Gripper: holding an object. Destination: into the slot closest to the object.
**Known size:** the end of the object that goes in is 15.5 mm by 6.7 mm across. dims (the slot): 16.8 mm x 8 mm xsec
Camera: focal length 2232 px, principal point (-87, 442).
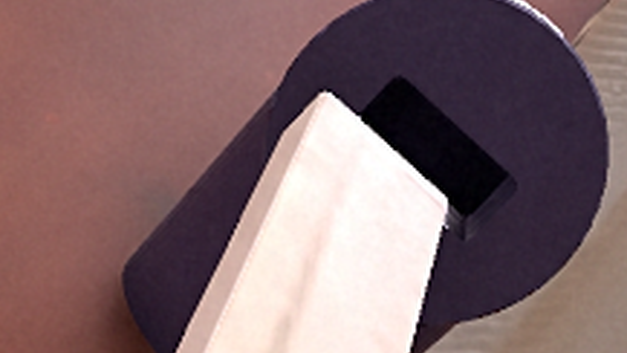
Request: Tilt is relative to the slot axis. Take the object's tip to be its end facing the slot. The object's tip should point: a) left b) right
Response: a
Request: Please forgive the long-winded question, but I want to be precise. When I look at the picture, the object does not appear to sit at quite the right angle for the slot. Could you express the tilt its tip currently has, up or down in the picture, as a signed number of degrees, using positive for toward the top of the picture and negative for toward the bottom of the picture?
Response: +12°
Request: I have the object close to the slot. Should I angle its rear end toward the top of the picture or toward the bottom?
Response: Top
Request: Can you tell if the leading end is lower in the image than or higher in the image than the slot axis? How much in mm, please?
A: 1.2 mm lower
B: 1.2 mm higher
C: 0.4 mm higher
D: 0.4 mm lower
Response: B
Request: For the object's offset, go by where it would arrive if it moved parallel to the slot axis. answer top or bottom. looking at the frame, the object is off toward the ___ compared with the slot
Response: top
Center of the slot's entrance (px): (432, 158)
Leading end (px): (365, 167)
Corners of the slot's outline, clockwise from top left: (399, 71), (523, 186), (465, 244), (342, 130)
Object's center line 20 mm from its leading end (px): (338, 239)
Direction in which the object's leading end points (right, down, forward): [0.29, -0.40, 0.87]
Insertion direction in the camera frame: [0.24, -0.21, 0.95]
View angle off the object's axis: 18°
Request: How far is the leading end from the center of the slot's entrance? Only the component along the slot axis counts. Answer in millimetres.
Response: Can't tell exactly when looking along the axis: probably 9 to 33 mm. A look from the side would settle it.
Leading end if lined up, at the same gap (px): (426, 182)
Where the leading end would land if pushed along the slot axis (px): (376, 145)
